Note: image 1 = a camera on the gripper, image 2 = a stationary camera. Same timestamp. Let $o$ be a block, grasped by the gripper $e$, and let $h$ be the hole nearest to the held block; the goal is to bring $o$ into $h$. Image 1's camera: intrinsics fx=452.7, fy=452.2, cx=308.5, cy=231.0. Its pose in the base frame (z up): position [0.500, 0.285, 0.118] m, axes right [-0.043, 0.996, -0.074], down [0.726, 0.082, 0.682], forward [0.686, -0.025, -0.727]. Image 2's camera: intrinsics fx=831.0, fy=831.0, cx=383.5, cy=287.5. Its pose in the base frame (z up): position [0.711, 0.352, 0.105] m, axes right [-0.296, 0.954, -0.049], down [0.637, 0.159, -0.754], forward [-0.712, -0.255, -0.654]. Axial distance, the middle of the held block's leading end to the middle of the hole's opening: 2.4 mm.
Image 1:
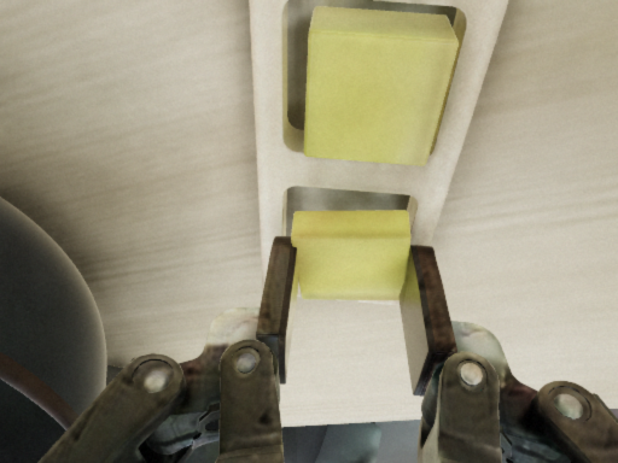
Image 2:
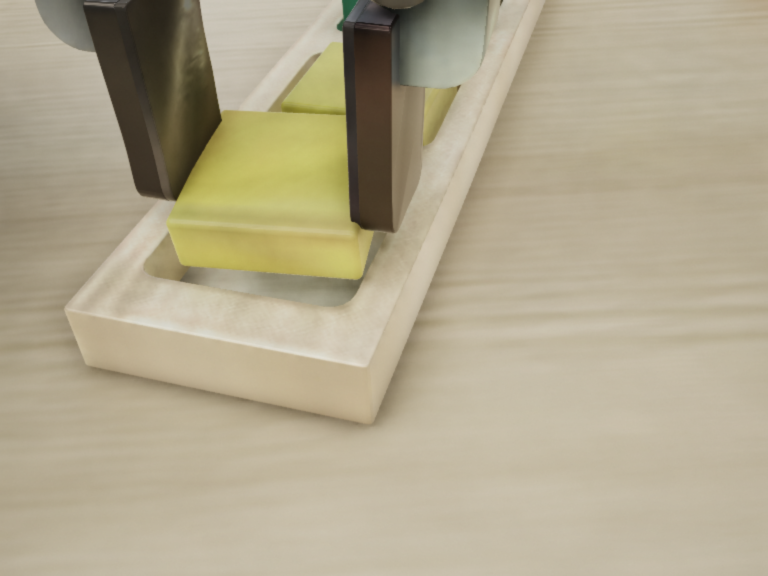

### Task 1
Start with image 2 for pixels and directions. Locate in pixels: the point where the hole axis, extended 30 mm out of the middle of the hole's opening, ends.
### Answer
[258, 73]
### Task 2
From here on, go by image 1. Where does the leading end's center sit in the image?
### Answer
[351, 244]
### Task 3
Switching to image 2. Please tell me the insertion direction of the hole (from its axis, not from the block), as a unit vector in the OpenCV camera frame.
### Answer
[0.05, 0.75, 0.65]
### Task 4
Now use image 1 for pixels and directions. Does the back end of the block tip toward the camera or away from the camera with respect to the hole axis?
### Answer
Away
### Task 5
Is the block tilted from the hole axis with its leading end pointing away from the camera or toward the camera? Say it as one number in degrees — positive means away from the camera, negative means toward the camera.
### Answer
-7
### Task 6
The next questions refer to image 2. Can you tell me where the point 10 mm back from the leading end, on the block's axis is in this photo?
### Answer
[283, 169]
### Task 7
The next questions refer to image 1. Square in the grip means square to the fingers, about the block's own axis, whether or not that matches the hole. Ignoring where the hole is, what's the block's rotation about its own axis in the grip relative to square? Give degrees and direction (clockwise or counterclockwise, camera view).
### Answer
6° counterclockwise
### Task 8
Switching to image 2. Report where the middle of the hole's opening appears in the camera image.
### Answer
[282, 223]
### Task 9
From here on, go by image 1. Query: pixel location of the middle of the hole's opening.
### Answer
[344, 239]
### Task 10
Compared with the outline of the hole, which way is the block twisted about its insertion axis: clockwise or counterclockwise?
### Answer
It's twisted counterclockwise.
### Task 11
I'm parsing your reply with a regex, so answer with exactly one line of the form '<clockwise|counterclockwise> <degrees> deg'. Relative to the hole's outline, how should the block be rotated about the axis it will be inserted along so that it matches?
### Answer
clockwise 7 deg
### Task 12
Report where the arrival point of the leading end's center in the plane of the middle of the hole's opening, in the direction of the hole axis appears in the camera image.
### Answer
[351, 238]
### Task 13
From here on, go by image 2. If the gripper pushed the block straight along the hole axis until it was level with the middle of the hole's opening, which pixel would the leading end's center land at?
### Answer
[293, 222]
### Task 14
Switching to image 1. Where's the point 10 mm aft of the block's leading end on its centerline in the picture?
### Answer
[350, 270]
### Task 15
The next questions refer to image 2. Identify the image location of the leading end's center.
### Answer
[291, 212]
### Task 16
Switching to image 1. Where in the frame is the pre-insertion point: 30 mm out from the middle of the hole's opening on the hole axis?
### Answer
[342, 317]
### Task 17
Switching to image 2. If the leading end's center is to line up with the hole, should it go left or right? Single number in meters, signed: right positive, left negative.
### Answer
-0.002
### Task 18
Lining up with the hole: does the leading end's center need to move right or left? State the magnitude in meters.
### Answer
Left, 0.002 m
